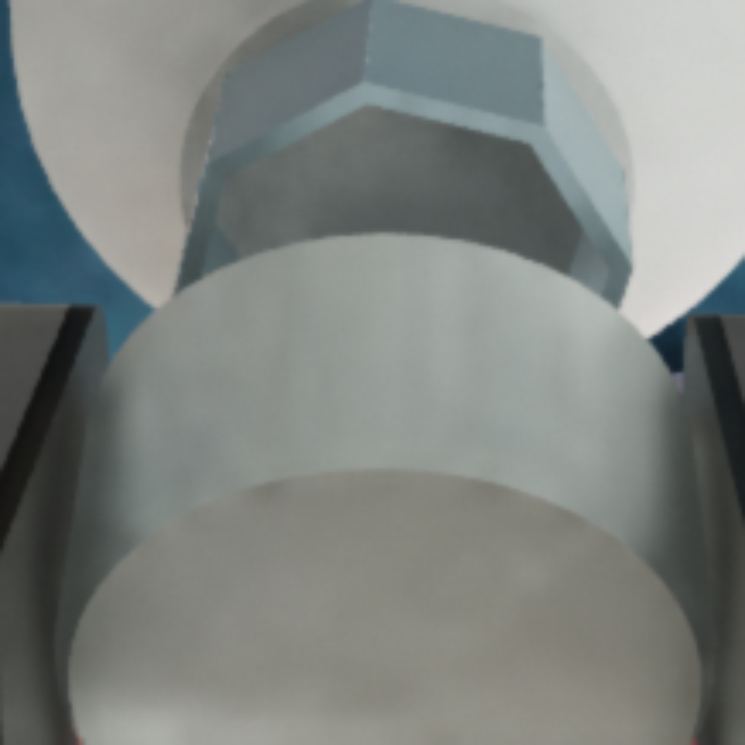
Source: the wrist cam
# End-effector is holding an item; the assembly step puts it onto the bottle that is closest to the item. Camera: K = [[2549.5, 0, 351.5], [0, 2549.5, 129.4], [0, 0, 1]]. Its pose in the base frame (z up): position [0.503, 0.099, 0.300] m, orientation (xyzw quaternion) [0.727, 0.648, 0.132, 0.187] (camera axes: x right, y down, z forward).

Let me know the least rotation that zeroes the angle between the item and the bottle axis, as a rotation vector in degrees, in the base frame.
[0, -11, 0]
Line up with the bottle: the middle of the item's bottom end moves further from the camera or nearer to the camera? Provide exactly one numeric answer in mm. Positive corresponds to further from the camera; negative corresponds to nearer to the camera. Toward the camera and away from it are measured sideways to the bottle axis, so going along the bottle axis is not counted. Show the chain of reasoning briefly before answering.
Leading end at (388, 468), bottle at (398, 293)
Gap along the axis ≈ 17.7 mm
Pushed straight on, it lands at (398, 316)
Its miss has a component of 23.0 px further from the camera
Scale that way ≈ 13.25 px/mm
Offset = 23.0 / 13.25 = 1.7 mm
Answer: -1.7
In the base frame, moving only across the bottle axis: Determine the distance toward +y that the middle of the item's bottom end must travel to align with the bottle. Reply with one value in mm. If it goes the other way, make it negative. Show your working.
Move to the right ≈ -0.1 mm, along [0.18, 0.98, 0.00]
Move further from the camera ≈ -1.7 mm, along [0.98, -0.18, 0.00]
y: -0.1 × 0.98 + -1.7 × -0.18 = 0.2 mm
Answer: 0.2
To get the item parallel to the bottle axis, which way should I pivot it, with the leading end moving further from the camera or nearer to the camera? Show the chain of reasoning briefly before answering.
Leading end at (388, 468)
10 mm back along its center line: (386, 594)
If it were straight, that would be at (381, 568)
The difference has a component of 27.1 px further from the camera
At about 14.61 px/mm, that's 27.1 / 14.61 = 1.9 mm
Its tail end leans asin(1.9 / 10) = 11° that way, so its leading end points nearer to the camera
Answer: further
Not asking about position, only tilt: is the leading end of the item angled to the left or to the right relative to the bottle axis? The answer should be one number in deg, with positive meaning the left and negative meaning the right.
2
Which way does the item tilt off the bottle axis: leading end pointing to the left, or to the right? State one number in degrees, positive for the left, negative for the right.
2
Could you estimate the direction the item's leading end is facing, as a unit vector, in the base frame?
[-0.19, 0.00, -0.98]
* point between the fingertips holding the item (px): (392, 496)
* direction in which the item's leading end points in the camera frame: [0.02, -0.60, 0.80]
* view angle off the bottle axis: 30 degrees
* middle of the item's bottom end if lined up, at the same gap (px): (388, 443)
